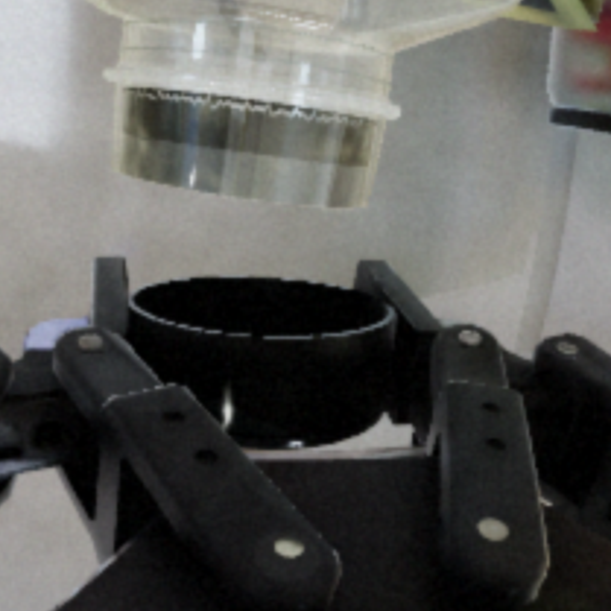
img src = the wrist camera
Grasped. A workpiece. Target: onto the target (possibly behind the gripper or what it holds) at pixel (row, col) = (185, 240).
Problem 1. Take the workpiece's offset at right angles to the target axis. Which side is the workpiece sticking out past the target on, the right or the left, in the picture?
right
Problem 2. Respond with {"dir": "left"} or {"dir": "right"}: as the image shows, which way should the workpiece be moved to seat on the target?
{"dir": "left"}
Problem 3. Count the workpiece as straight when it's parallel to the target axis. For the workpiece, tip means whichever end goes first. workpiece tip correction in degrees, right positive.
6.1
